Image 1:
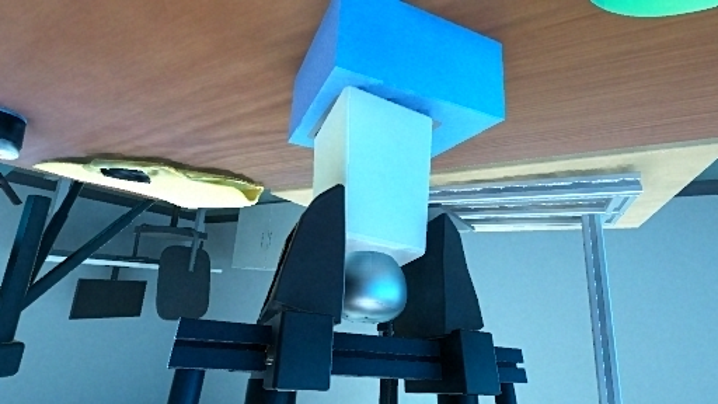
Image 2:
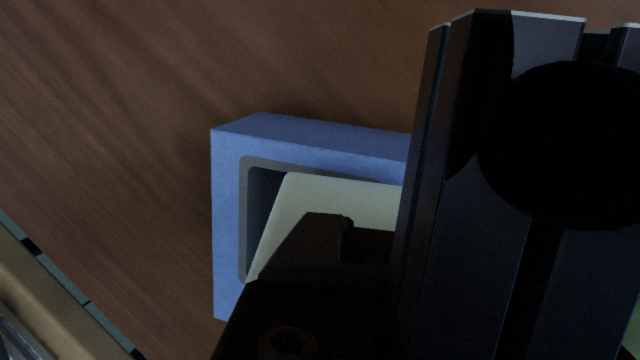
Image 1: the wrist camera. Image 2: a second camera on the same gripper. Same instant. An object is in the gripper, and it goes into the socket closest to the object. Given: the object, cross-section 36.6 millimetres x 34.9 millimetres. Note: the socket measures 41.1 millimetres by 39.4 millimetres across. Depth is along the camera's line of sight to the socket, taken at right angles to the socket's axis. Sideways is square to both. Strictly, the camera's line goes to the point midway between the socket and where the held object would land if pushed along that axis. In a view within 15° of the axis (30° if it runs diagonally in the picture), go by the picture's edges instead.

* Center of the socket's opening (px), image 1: (370, 131)
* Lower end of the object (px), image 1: (370, 128)
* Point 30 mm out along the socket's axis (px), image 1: (366, 195)
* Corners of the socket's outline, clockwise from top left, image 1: (343, 98), (434, 124), (389, 154), (313, 137)
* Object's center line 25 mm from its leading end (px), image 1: (368, 181)
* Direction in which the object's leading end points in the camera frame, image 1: [0.05, -0.88, 0.48]
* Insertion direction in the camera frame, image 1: [0.06, -0.97, 0.24]
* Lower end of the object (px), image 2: (339, 239)
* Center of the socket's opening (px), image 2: (302, 237)
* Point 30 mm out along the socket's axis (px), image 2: (258, 290)
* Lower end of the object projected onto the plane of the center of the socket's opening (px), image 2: (345, 230)
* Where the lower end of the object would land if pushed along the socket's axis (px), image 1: (371, 115)
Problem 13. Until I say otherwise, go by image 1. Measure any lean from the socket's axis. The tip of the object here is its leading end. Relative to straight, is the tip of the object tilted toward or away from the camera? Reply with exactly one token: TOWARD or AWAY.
AWAY
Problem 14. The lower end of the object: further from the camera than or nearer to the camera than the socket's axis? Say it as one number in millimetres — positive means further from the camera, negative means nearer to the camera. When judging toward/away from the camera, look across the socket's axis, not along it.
-14.4
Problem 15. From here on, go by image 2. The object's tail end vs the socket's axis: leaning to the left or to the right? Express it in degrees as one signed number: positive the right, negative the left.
9.6
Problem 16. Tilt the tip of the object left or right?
Right
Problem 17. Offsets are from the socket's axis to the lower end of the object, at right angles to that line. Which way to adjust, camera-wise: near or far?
Far.
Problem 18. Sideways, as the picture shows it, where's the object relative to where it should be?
Too far right
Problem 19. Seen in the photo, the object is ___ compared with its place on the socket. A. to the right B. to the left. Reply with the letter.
A
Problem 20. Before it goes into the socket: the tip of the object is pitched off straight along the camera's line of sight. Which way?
Away from the lens
